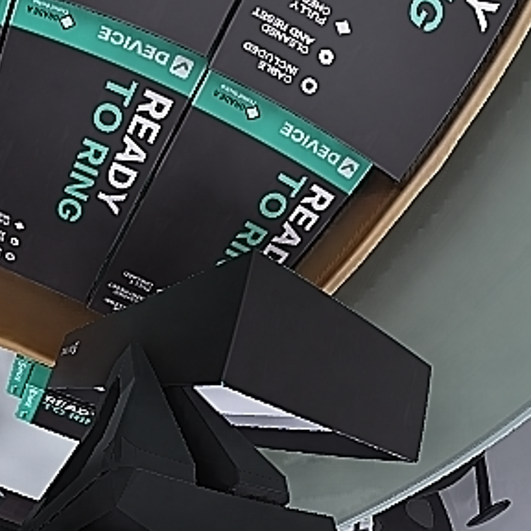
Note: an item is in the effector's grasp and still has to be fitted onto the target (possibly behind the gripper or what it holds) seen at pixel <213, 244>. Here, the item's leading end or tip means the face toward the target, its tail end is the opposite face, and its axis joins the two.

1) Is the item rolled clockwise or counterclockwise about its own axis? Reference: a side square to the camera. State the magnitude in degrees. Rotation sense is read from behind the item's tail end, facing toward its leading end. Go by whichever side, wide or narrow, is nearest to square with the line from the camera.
clockwise, 30 degrees
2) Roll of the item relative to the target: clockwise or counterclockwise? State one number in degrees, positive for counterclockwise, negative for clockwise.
-8
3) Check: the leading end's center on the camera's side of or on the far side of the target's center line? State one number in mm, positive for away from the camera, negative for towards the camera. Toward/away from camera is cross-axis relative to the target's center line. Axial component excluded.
7
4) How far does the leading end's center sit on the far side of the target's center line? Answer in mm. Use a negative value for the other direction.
7
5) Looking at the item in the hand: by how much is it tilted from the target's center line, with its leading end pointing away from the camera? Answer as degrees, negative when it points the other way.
-26
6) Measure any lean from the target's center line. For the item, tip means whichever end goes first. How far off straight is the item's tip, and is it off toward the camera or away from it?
26°, toward the camera
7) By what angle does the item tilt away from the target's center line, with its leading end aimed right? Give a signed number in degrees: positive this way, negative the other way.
11
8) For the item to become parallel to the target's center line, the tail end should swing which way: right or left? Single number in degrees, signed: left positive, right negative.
-11
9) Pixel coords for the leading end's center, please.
[207, 348]
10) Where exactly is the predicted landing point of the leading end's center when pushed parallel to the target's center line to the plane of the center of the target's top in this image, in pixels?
[212, 253]
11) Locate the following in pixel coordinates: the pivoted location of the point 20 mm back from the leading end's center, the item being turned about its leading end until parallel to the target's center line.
[205, 380]
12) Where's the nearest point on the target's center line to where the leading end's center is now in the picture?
[208, 338]
